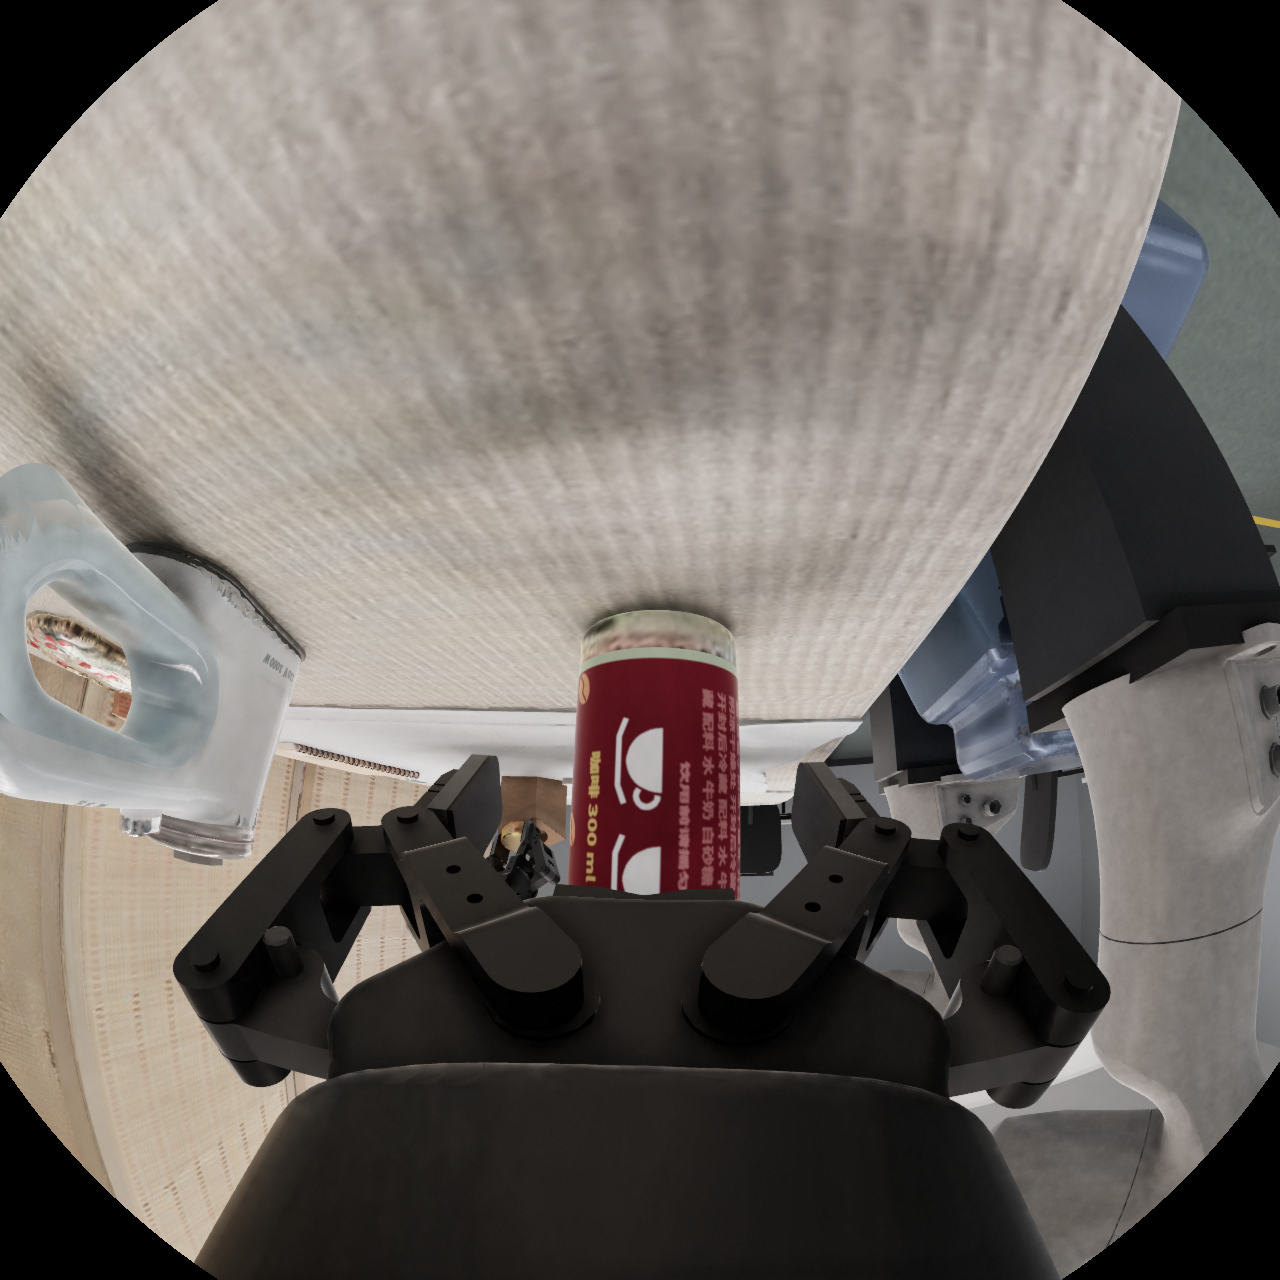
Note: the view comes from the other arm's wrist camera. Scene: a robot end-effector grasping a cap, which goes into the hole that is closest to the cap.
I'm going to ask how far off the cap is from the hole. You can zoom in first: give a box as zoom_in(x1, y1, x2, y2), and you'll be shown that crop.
zoom_in(460, 750, 560, 850)
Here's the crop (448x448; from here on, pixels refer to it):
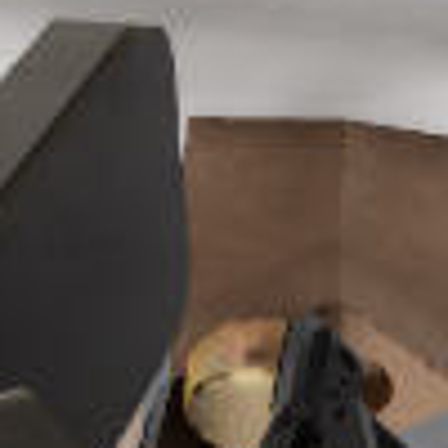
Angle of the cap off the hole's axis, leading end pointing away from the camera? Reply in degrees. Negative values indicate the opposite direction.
3
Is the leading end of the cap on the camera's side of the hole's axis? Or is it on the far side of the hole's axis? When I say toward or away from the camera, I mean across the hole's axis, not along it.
Camera's side
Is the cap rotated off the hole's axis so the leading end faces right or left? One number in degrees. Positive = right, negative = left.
1
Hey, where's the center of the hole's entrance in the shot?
x=320, y=388
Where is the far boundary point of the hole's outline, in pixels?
x=318, y=427
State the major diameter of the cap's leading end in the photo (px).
149 px
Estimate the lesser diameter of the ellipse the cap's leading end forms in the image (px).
89 px
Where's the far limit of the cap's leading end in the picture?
x=262, y=406
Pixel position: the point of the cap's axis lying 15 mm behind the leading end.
x=259, y=405
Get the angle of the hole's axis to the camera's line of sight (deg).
56 deg
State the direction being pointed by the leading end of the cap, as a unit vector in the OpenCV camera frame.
[-0.12, -0.52, 0.84]
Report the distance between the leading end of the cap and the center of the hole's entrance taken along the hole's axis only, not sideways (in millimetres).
5.5 mm
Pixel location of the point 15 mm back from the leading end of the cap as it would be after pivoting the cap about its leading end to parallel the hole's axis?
x=261, y=407
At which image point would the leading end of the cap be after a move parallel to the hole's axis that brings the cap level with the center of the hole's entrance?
x=262, y=346
